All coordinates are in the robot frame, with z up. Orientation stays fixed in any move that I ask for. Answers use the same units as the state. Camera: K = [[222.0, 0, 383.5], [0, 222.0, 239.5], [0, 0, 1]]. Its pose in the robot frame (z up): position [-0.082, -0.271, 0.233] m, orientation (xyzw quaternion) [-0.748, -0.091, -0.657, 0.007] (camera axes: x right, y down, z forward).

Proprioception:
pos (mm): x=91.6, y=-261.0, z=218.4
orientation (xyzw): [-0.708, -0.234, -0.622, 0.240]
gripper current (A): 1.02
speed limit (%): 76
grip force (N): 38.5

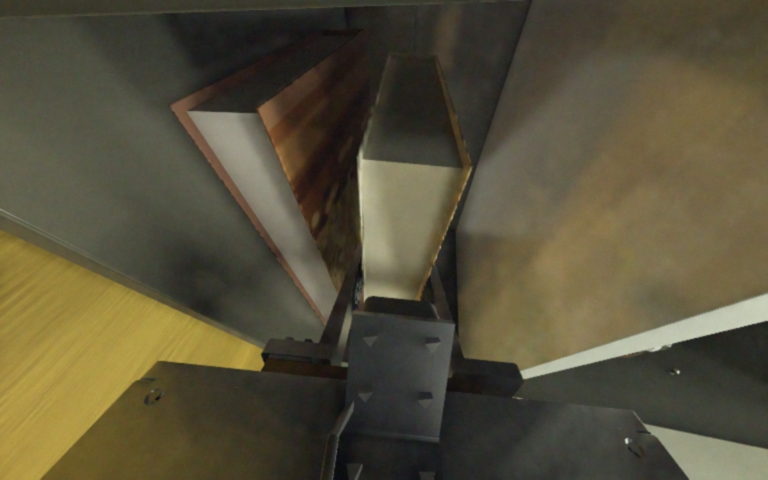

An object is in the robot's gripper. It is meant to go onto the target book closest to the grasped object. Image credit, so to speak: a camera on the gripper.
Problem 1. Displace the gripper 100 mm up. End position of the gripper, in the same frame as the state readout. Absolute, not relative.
x=91.6, y=-261.0, z=318.4
